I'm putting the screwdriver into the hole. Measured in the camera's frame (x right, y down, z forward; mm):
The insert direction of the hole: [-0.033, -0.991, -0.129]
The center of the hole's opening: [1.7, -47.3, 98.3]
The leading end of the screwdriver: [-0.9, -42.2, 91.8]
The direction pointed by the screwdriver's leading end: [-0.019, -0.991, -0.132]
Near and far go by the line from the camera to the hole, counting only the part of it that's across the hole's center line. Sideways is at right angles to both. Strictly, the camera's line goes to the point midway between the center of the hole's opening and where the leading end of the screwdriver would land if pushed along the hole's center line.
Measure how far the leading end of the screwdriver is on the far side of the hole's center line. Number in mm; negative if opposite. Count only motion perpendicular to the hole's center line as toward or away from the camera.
-7

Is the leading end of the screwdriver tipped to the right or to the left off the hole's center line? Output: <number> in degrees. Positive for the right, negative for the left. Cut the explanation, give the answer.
1

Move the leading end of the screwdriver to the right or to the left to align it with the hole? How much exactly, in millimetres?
3 mm right
